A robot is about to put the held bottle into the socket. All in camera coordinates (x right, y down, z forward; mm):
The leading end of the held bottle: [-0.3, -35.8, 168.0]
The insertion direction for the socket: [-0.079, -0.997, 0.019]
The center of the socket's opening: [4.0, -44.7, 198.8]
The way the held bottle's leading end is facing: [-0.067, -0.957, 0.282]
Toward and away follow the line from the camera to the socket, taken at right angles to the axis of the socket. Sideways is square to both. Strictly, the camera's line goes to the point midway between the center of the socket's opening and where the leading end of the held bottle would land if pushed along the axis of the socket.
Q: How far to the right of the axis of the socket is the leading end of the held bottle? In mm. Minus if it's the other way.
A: -4
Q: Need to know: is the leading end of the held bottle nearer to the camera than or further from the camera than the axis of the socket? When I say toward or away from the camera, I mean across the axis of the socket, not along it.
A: Nearer
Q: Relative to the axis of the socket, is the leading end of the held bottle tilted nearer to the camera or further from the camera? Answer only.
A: Further
